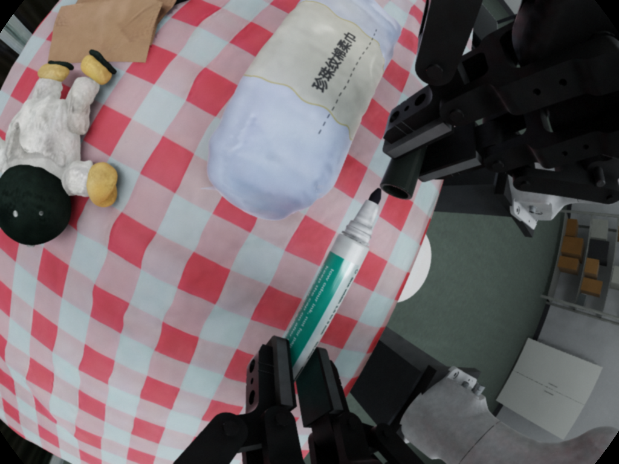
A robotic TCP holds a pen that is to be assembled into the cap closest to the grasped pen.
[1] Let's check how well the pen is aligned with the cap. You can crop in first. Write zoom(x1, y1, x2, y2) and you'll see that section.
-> zoom(330, 170, 430, 270)
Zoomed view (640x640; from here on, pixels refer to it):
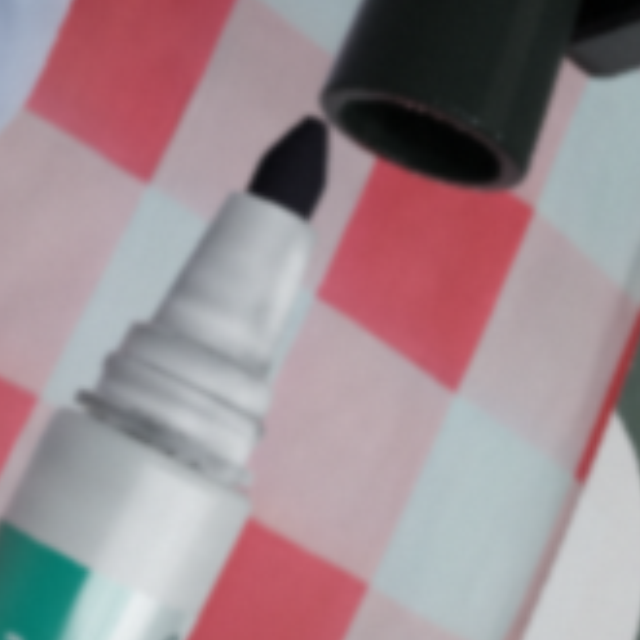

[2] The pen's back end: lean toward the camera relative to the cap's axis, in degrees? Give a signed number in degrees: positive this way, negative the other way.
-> -4

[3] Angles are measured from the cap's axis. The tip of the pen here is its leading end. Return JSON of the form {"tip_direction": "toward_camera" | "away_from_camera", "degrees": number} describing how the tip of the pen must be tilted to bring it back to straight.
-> {"tip_direction": "away_from_camera", "degrees": 4}

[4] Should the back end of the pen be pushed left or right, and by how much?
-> Right, 3°

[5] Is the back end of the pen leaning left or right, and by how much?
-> Left, 3°

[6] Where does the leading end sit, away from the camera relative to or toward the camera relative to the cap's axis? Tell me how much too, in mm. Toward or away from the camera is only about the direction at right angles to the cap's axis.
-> toward, 2 mm
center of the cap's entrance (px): (420,141)
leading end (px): (318,120)
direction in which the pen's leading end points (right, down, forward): [0.45, -0.89, -0.04]
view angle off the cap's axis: 72 deg
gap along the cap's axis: 2 mm
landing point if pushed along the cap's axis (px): (328,94)
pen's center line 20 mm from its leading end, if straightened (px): (212,373)
